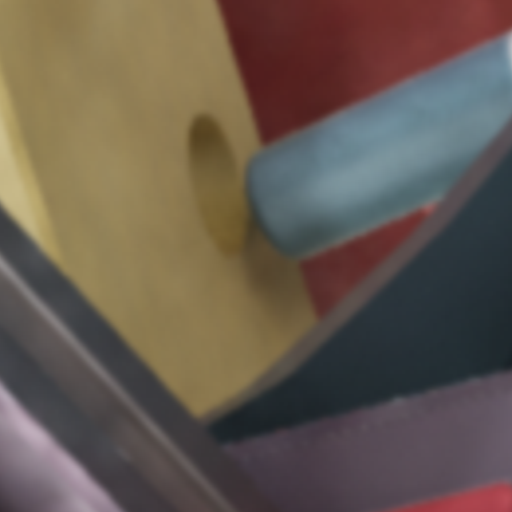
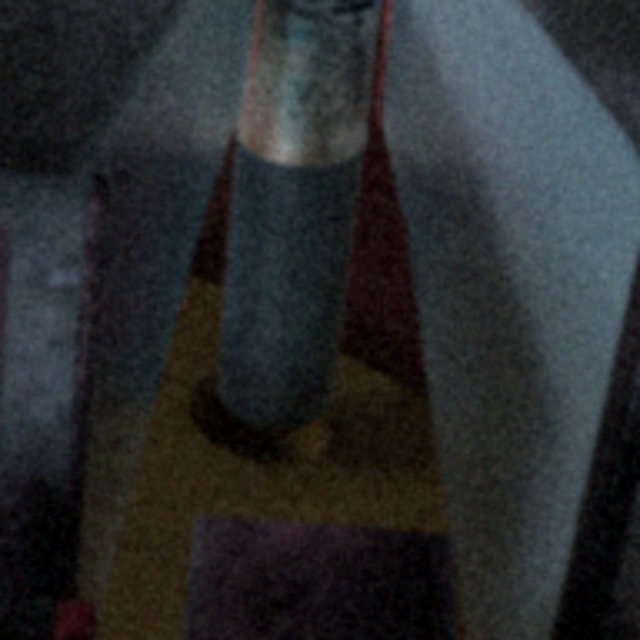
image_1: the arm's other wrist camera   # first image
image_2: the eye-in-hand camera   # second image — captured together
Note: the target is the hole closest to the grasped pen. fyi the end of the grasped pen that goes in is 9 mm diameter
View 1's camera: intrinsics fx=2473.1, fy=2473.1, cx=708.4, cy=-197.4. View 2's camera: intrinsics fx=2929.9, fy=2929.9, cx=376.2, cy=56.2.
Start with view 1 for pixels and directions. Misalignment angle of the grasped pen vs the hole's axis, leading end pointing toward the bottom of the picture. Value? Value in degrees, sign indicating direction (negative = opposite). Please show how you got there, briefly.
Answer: Leading end at (271, 208)
10 mm back along its center line: (390, 155)
If it were straight, that would be at (400, 175)
The difference has a component of 22.6 px toward the top of the picture
At about 13.87 px/mm, that's 22.6 / 13.87 = 1.6 mm
Its rear end leans asin(1.6 / 10) = 9° that way, so its leading end points toward the bottom of the picture
=> 9
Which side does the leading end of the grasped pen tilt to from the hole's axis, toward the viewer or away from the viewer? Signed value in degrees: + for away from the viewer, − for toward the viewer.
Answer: 5
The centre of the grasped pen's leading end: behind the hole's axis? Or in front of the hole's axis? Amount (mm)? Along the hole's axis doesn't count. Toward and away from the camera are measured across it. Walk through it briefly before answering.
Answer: View 1: leading end at (271, 208), hole at (217, 185)
View 2: leading end at (274, 401), hole at (258, 416)
Let g be the gap along the axis, d the offset away from view 1's camera, and s the offset downward in view 1
s ≈ 2.7 mm
In view 1 it looks 3.3 mm out along the axis: 0.95 g + 0.32 d = 3.3
In view 2 it looks 0.8 mm across the axis (right is positive): 0.51 d + 0.86 s = 0.8
Solving: g = 4.5 mm, d = -3.0 mm
=> In front, 3.0 mm
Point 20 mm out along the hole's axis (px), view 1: (472, 119)
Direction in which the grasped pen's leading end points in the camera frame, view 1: [-0.89, 0.42, 0.17]
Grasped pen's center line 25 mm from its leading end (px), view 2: (304, 101)
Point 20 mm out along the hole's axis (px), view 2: (330, 199)
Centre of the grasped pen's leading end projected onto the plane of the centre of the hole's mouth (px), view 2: (258, 449)
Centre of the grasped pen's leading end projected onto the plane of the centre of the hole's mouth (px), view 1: (213, 223)
